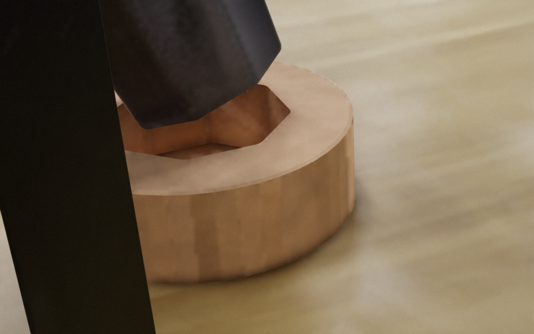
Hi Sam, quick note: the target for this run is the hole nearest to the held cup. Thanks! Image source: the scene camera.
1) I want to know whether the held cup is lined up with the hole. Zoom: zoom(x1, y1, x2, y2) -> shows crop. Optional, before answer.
zoom(10, 0, 340, 330)
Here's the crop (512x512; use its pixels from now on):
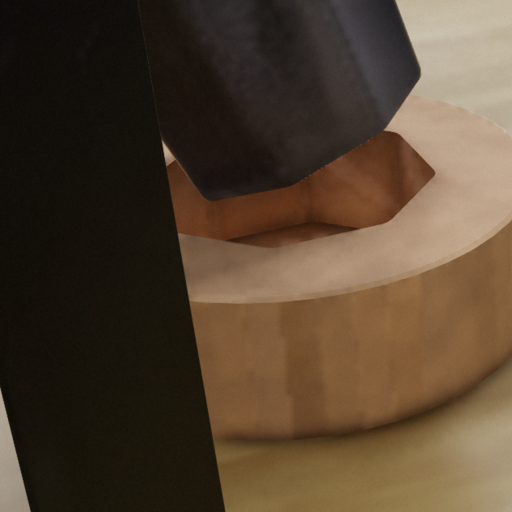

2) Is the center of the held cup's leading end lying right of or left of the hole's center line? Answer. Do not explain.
Right

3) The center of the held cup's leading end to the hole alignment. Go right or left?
Left

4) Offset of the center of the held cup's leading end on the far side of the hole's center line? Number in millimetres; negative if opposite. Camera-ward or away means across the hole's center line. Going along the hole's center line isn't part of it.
4.4

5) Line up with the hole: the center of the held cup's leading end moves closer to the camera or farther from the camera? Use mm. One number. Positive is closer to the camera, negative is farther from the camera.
4.4

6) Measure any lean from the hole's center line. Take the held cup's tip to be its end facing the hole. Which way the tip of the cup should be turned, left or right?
It should be turned to the left.

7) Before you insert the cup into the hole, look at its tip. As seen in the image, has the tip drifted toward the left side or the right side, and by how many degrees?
The right side, 21 degrees
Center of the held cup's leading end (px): [303, 126]
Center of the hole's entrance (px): [288, 178]
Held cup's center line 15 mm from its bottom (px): [269, 63]
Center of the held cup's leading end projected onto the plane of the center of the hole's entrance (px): [307, 167]
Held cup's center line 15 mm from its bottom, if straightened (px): [296, 56]
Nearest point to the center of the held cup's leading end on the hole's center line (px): [284, 137]
